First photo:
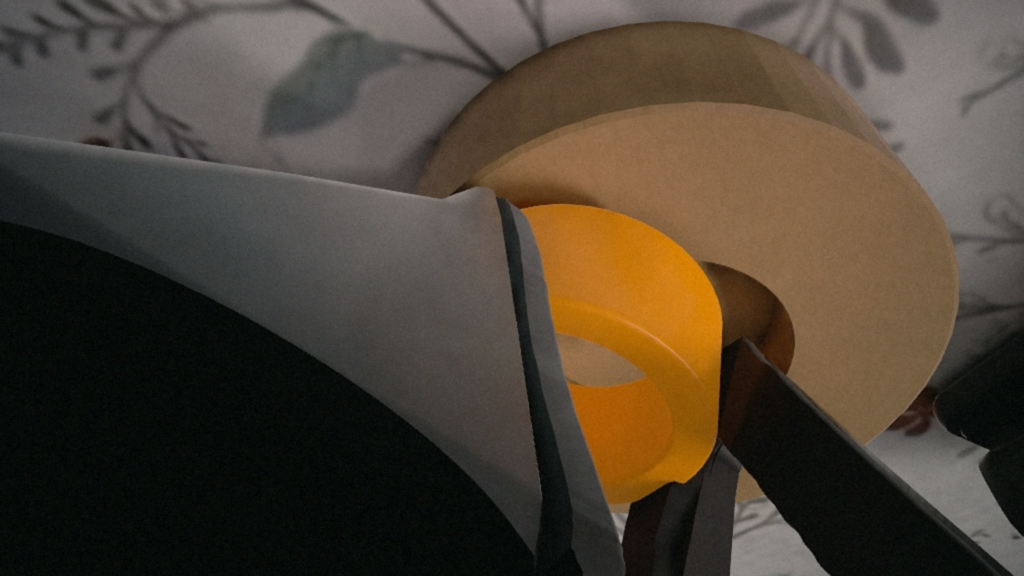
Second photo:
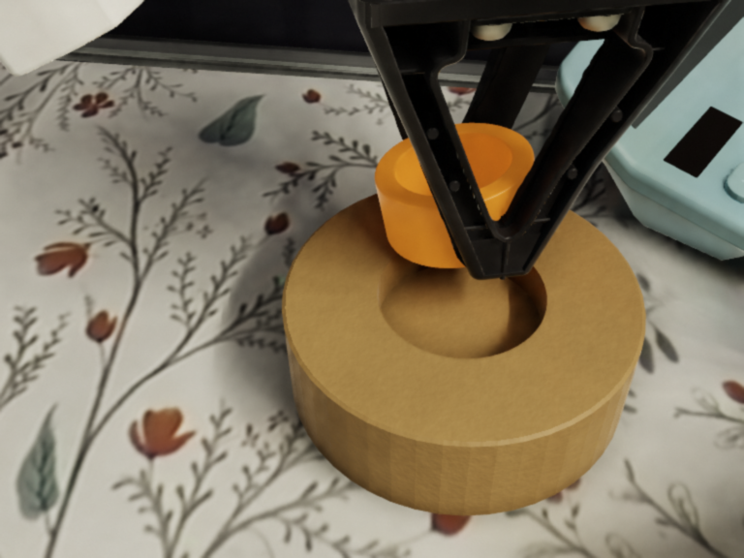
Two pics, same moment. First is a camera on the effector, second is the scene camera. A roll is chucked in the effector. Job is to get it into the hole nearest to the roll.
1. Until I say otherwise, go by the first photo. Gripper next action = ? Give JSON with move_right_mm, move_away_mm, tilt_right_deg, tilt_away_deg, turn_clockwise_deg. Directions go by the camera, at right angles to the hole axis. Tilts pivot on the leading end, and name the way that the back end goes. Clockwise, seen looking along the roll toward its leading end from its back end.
{"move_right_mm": 11.0, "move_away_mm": 16.2, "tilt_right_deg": 12, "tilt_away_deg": 0, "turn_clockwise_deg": 0}
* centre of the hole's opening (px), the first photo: (660, 361)
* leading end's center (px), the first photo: (578, 317)
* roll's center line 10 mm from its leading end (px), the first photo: (565, 369)
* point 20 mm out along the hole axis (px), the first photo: (678, 467)
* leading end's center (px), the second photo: (462, 221)
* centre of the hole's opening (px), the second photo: (461, 292)
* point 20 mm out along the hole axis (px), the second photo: (466, 231)
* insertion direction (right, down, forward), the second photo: [0.02, 0.70, 0.71]
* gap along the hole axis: 5.4 mm
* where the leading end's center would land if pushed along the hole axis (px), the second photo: (460, 237)
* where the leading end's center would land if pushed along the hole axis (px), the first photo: (577, 292)
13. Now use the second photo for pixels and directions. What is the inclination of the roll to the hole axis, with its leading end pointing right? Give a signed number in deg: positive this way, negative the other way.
+11
